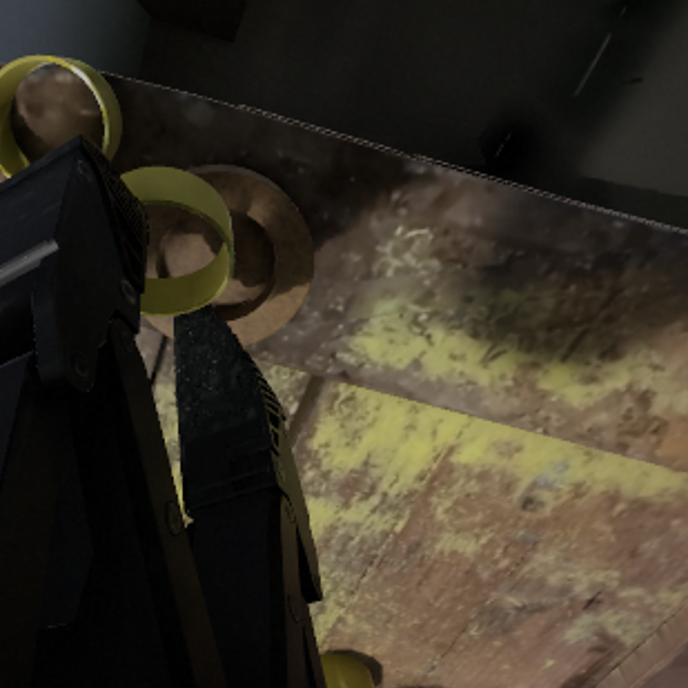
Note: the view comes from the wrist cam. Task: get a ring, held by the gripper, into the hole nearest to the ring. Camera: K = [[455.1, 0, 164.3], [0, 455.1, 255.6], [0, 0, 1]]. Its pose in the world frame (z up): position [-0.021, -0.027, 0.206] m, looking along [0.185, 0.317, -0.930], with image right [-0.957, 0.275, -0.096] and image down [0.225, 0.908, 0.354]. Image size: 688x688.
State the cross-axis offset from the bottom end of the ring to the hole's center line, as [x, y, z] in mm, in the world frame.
[-13.9, 28.6, 0.0]
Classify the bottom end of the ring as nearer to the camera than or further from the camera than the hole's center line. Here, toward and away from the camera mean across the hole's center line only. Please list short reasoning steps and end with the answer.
Leading end at [161, 229], hole at [216, 267]
Gap along the axis ≈ 22.5 mm
Pushed straight in, it lands at [166, 212]
Its miss has a component of 48.6 px nearer to the camera
Scale that way ≈ 2.26 px/mm
Offset = 48.6 / 2.26 = 21.5 mm
So: Nearer
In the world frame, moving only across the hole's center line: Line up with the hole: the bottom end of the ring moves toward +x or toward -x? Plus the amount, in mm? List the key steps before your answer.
Move to the right ≈ 23.4 mm, along [-0.93, 0.37, 0.00]
Move further from the camera ≈ 21.5 mm, along [0.37, 0.93, 0.00]
x: 23.4 × -0.93 + 21.5 × 0.37 = -13.8 mm
So: 13.8 mm -x
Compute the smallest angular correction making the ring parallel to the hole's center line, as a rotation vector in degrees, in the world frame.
[19, -3, 0]
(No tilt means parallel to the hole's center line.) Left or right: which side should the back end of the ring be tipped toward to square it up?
Left
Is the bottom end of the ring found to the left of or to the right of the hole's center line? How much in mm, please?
23.4 mm left
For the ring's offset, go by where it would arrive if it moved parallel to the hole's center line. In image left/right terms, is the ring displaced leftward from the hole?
Yes
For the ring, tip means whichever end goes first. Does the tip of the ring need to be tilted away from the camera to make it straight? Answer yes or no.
yes
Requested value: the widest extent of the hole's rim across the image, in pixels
122
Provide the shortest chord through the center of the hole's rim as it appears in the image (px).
114
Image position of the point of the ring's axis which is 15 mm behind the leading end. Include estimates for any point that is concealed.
[158, 255]
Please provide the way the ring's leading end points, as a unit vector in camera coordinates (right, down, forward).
[0.05, -0.64, 0.77]
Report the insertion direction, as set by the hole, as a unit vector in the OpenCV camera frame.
[0.10, -0.35, 0.93]
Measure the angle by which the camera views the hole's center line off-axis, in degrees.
22
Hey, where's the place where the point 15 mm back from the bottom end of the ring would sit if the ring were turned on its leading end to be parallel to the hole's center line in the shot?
[156, 242]
